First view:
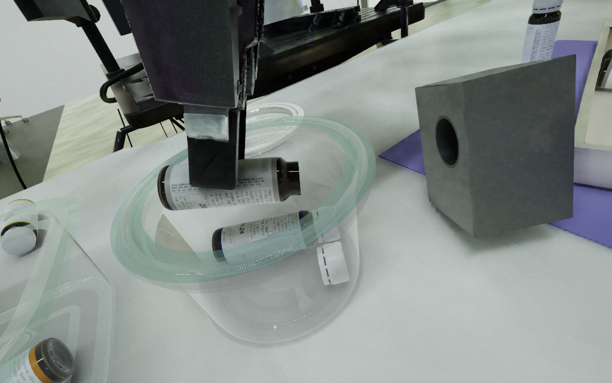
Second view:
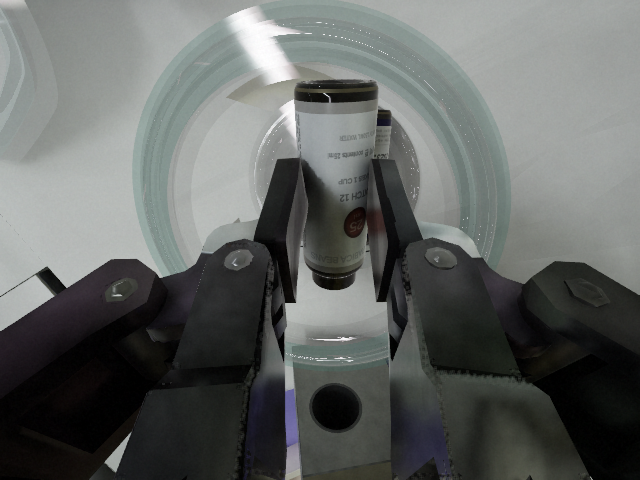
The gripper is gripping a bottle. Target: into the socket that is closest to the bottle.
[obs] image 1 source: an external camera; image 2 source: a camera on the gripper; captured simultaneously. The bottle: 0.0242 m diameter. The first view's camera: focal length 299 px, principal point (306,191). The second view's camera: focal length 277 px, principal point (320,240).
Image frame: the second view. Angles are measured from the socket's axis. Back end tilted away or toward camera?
toward
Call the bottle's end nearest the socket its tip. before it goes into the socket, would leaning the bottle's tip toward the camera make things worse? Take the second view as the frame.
no
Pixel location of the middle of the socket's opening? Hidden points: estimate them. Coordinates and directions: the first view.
(446,142)
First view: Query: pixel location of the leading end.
(299,177)
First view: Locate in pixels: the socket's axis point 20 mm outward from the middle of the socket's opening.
(408,151)
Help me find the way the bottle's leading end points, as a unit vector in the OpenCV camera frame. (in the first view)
[1.00, -0.08, 0.02]
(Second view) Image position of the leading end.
(333,275)
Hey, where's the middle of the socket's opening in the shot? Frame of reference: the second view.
(335,405)
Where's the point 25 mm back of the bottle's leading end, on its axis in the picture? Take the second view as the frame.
(334,222)
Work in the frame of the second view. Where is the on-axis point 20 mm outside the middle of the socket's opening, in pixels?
(336,378)
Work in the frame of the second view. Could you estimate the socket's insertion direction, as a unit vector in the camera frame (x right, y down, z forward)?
[0.00, 0.92, 0.39]
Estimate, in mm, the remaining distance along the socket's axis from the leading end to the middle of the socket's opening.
79.0 mm
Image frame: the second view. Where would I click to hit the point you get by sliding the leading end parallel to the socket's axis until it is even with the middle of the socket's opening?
(331,405)
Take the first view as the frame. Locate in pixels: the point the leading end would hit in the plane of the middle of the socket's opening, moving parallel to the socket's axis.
(448,143)
